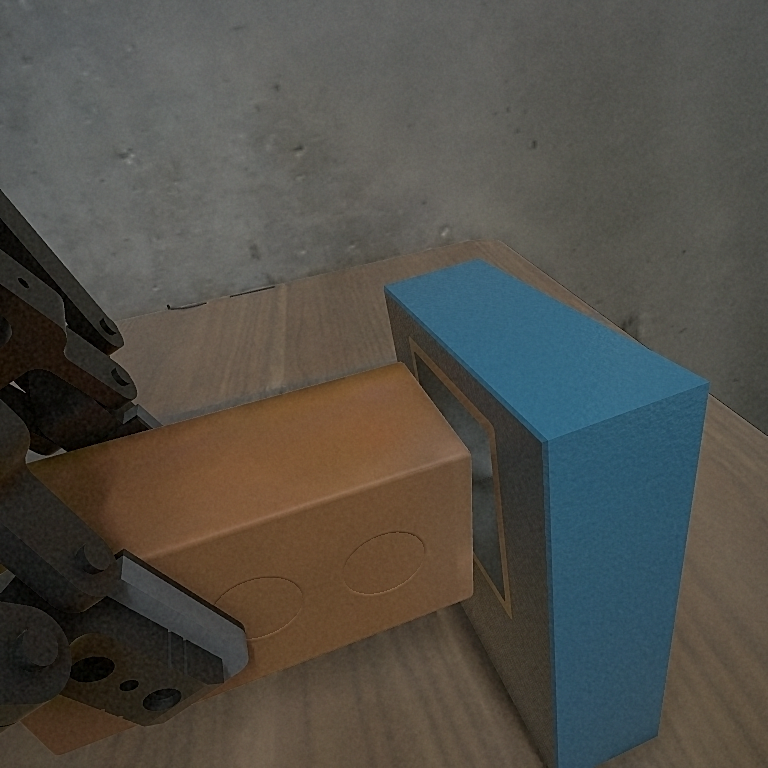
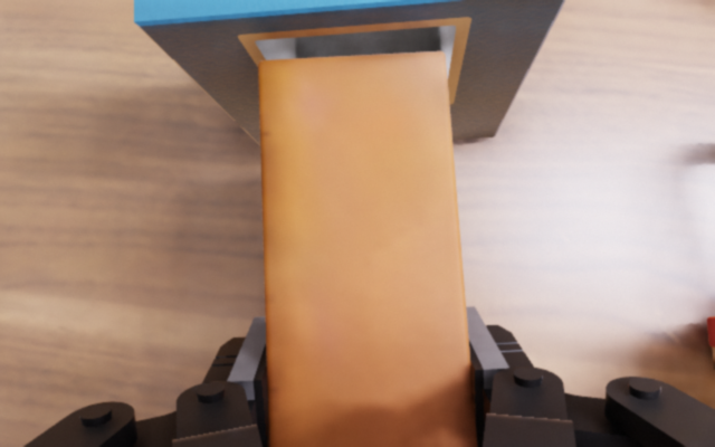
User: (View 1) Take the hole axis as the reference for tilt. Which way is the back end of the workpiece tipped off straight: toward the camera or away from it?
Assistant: The back end is tipped toward the camera.
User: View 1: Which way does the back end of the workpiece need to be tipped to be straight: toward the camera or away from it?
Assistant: The back end needs to be tipped away from the camera.
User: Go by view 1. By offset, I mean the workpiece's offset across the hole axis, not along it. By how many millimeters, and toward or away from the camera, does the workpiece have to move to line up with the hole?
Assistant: 4 mm toward the camera.
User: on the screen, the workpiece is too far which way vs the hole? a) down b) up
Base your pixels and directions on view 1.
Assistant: b
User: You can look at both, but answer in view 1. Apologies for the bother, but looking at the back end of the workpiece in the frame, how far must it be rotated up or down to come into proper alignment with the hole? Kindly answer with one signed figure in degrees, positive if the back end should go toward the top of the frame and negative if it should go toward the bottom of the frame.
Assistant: -2°
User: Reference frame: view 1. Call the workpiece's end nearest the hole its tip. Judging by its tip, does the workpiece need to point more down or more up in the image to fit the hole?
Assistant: up
